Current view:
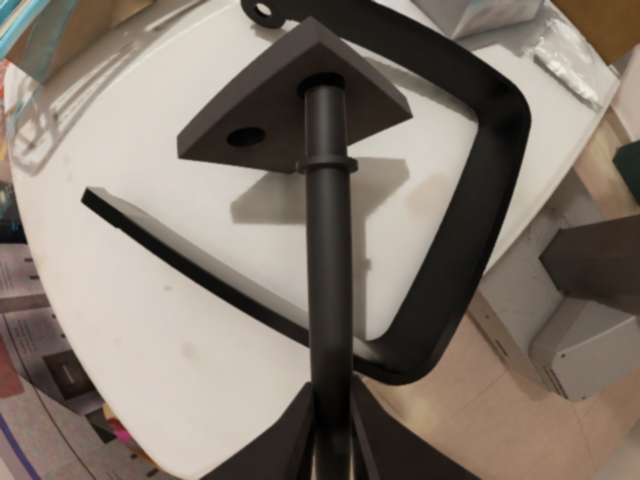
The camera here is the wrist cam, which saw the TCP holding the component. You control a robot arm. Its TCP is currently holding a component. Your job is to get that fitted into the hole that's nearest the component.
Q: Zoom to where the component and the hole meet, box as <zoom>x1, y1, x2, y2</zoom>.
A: <zoom>210, 10, 430, 230</zoom>
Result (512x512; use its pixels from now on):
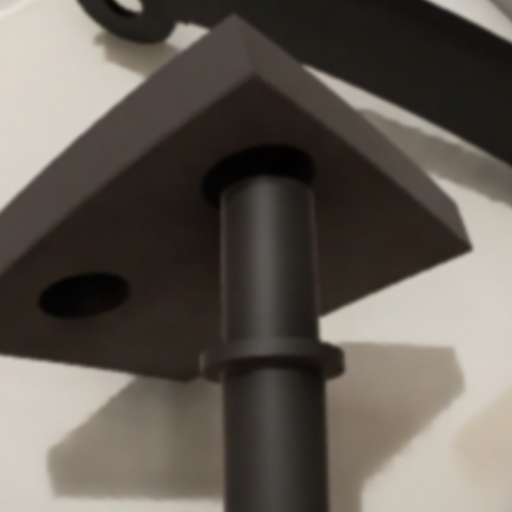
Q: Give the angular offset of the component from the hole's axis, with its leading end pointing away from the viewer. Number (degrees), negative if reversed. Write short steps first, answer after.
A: If it were straight, the component would be seen about 57° from end-on
It's seen about 62° from end-on
Its tail end leans 62 - 57 = 5° away from the viewer, so its leading end points toward the viewer
Answer: -5
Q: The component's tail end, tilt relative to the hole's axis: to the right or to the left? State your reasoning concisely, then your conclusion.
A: Leading end at (267, 197)
30 mm back along its center line: (273, 376)
If it were straight, that would be at (311, 366)
The difference has a component of 39.9 px to the left
At about 6.8 px/mm, that's 39.9 / 6.8 = 5.9 mm
Its tail end leans asin(5.9 / 30) = 11° that way, so its leading end points to the right
Answer: Left
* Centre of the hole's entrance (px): (258, 180)
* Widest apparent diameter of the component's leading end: 92 px
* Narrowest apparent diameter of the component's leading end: 41 px
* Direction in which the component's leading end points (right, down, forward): [-0.03, -1.00, -0.01]
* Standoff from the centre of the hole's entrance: 4.2 mm
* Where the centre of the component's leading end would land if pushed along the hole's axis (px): (261, 177)
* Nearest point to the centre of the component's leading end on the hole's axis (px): (264, 200)
